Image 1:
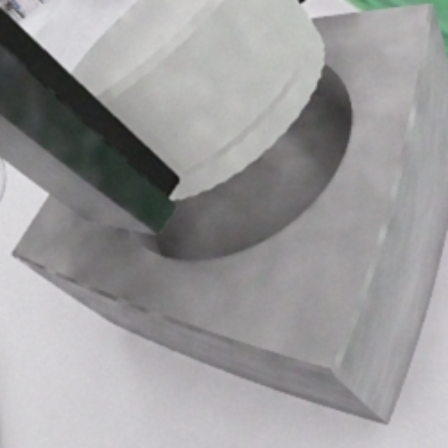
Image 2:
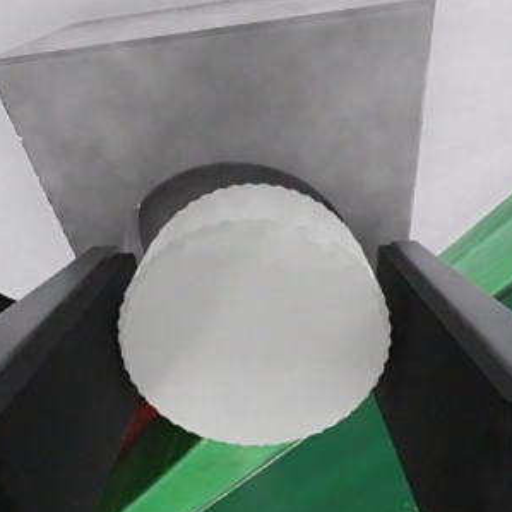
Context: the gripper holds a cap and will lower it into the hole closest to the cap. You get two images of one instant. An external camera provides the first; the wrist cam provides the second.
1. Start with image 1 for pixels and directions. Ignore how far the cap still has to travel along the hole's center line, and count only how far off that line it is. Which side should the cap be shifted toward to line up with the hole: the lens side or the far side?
the lens side
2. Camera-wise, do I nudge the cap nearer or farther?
nearer
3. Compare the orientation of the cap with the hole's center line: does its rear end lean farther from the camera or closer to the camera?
farther
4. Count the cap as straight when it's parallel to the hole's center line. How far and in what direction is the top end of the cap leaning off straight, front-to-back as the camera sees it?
11° away from the camera
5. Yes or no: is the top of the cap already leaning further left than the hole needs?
yes
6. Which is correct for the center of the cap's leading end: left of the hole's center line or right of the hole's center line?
right
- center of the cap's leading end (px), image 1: (221, 105)
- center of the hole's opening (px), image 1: (226, 143)
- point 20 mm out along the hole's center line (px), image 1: (159, 55)
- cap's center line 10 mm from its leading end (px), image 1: (181, 60)
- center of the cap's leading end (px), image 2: (255, 290)
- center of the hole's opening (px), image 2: (238, 271)
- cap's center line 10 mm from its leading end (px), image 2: (254, 320)
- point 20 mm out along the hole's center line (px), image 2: (228, 350)
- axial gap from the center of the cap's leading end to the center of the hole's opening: 5 mm
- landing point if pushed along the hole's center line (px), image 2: (256, 272)
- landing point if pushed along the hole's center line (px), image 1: (237, 127)
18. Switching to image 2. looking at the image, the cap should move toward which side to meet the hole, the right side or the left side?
the left side
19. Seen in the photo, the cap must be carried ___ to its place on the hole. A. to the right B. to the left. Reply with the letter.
B
